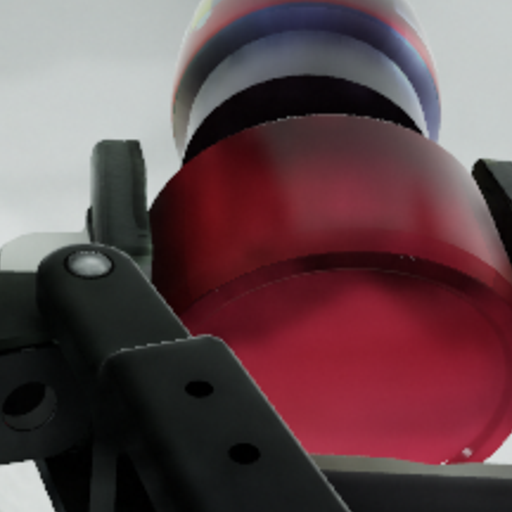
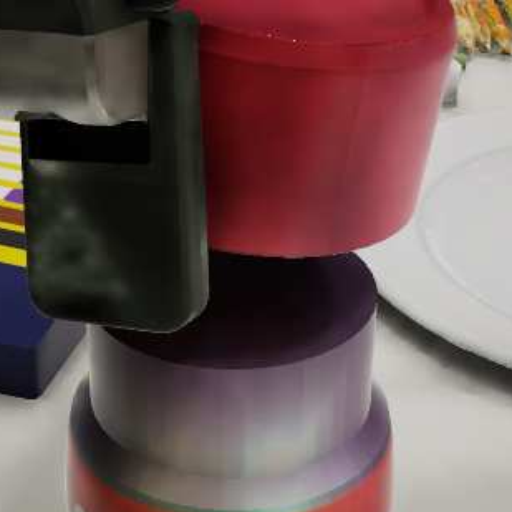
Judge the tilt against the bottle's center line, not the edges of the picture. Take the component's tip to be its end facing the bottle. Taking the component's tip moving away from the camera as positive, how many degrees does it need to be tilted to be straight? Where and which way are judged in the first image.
7.3°
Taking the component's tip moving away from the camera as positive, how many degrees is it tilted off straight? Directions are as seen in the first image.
-7.3°
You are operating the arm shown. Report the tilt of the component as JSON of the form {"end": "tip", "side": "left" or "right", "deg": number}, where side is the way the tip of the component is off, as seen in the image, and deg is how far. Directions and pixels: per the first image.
{"end": "tip", "side": "left", "deg": 4.1}
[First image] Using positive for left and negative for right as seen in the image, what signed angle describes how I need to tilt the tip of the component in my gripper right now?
-4.1°
